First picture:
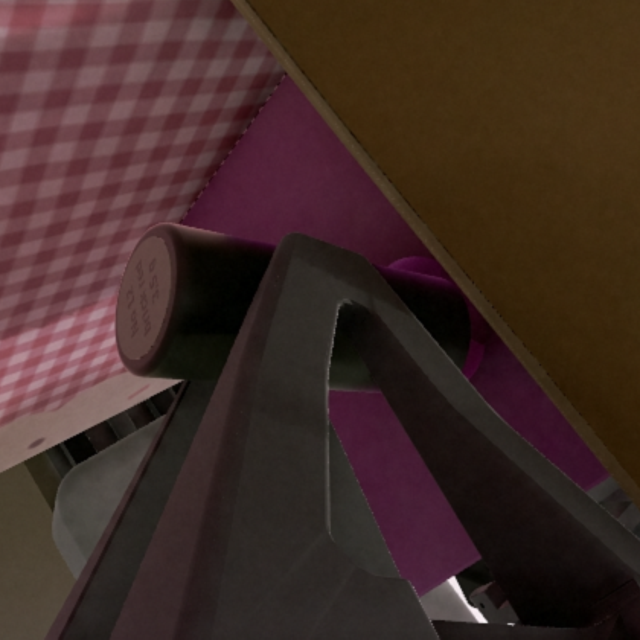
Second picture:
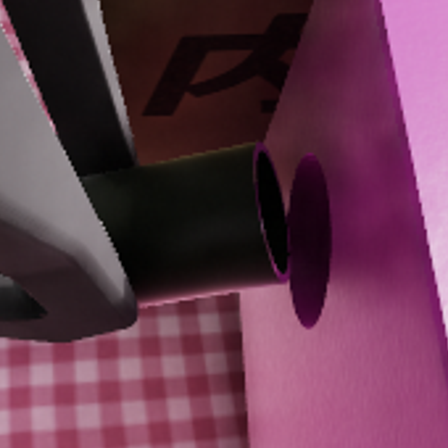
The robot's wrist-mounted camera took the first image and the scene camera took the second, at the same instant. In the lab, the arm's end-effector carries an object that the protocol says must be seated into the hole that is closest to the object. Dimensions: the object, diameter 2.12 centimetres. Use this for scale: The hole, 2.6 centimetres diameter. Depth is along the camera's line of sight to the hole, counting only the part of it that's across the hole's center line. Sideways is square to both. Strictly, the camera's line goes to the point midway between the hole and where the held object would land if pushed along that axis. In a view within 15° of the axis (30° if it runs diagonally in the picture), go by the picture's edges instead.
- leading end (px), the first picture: [428, 335]
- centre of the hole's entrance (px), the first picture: [423, 324]
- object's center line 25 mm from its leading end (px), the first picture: [313, 320]
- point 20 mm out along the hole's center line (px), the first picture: [360, 356]
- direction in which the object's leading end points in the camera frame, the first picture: [0.75, 0.21, 0.63]
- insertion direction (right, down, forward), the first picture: [0.55, -0.14, 0.82]
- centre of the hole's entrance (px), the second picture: [306, 240]
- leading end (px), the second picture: [273, 211]
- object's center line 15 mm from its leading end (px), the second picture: [177, 229]
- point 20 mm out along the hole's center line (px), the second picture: [172, 237]
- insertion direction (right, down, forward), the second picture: [0.99, 0.03, 0.16]
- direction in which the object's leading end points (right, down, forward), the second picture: [0.96, -0.19, -0.23]
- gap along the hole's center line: 5.4 mm
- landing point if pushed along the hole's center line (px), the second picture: [308, 212]
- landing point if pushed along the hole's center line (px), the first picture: [443, 327]

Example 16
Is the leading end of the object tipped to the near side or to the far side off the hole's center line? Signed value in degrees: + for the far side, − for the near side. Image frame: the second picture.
-23

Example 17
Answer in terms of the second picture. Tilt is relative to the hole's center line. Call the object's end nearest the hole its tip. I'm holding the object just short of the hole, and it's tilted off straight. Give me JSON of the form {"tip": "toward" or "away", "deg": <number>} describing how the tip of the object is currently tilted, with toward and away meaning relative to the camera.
{"tip": "toward", "deg": 23}

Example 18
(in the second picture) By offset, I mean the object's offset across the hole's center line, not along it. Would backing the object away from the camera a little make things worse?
No
